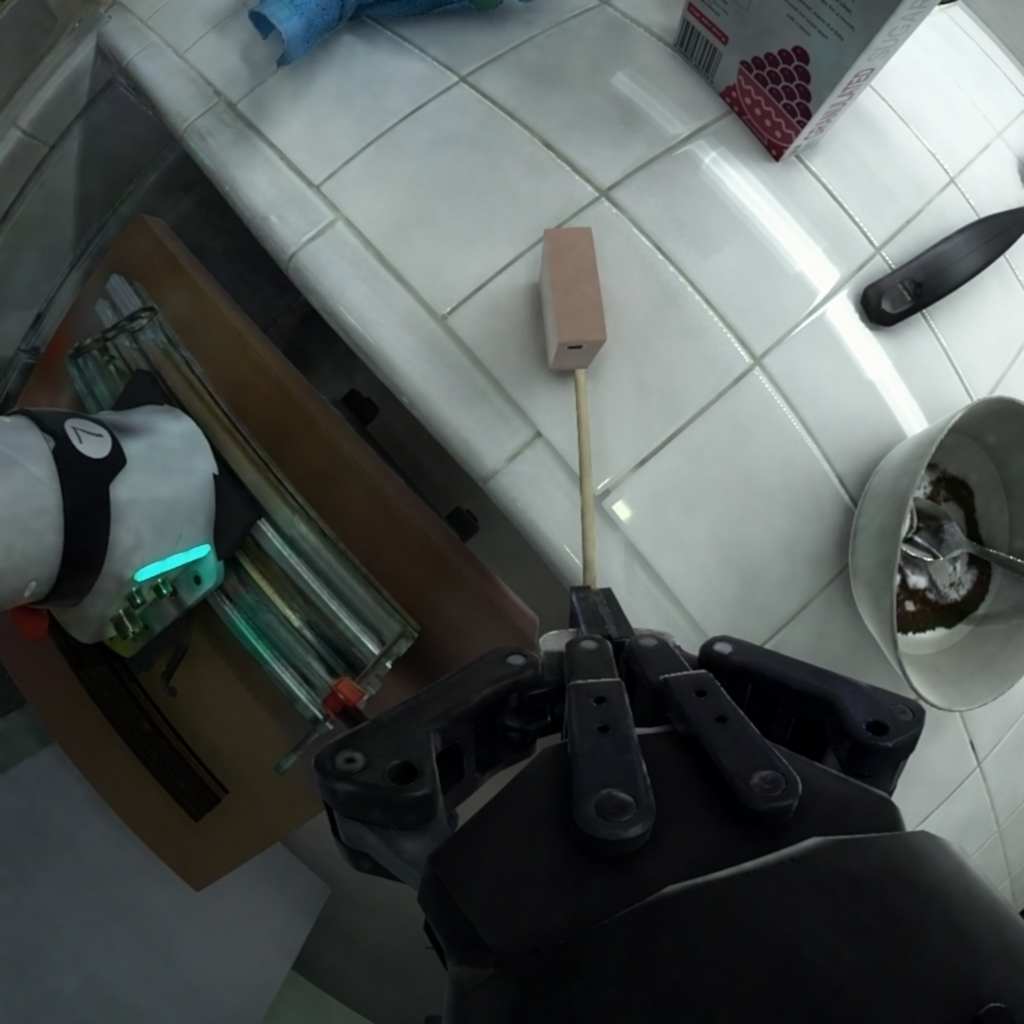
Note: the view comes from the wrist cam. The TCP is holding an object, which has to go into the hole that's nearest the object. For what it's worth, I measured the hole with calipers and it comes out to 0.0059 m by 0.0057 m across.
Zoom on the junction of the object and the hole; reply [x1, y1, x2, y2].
[510, 310, 660, 460]
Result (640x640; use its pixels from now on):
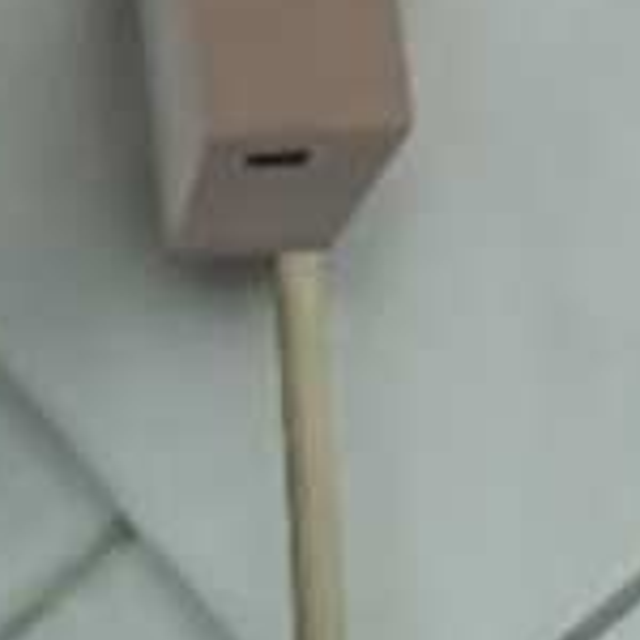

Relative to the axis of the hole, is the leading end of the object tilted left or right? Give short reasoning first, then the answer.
Leading end at [297, 262]
30 mm back along its center line: [317, 596]
If it were straight, that would be at [332, 610]
The difference has a component of 13.3 px left
At about 12.01 px/mm, that's 13.3 / 12.01 = 1.1 mm
Its back end leans asin(1.1 / 30) = 2° that way, so its leading end points right
Answer: right

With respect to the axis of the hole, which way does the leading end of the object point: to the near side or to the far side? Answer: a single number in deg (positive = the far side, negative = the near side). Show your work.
If it were straight, the object would be seen about 80° from end-on
It's seen about 65° from end-on
Its back end leans 80 - 65 = 15° to the near side, so its leading end points to the far side
Answer: 15
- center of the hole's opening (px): [278, 159]
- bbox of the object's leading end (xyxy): [274, 252, 320, 271]
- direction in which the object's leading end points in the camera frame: [-0.02, -0.98, 0.17]
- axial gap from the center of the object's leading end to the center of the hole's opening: 9.2 mm
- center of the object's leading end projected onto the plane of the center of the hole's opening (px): [285, 159]
